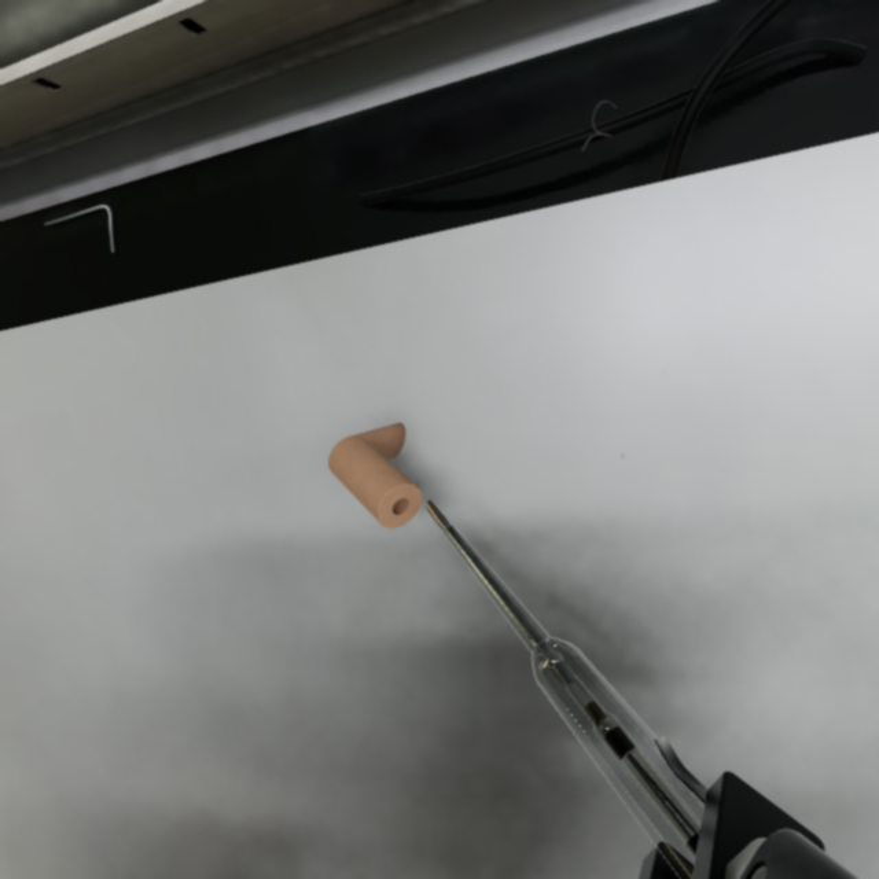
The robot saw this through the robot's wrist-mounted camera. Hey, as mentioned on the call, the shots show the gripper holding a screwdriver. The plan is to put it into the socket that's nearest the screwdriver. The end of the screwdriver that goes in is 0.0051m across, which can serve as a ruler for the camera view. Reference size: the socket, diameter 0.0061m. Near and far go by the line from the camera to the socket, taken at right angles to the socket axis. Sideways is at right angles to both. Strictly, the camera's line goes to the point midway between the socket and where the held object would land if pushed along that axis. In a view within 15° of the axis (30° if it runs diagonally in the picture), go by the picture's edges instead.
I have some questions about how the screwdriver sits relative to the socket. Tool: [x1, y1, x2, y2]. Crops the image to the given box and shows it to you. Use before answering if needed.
[340, 460, 480, 600]
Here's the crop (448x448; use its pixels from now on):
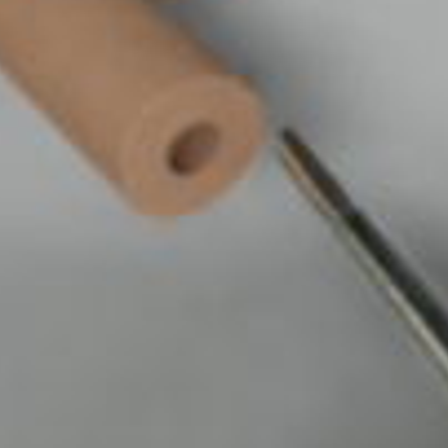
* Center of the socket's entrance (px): (193, 149)
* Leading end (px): (279, 136)
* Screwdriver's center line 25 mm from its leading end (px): (415, 303)
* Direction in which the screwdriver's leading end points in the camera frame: [-0.52, -0.56, 0.65]
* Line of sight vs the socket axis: 48.3°
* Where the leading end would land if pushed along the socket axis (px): (266, 124)

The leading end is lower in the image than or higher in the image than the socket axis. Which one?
Higher

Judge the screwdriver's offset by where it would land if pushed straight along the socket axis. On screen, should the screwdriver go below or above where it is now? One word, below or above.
below

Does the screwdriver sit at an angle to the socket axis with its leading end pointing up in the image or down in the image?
Up

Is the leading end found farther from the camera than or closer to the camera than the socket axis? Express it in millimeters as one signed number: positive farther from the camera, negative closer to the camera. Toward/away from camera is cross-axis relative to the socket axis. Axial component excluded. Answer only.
5.4

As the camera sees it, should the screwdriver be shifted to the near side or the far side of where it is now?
the near side
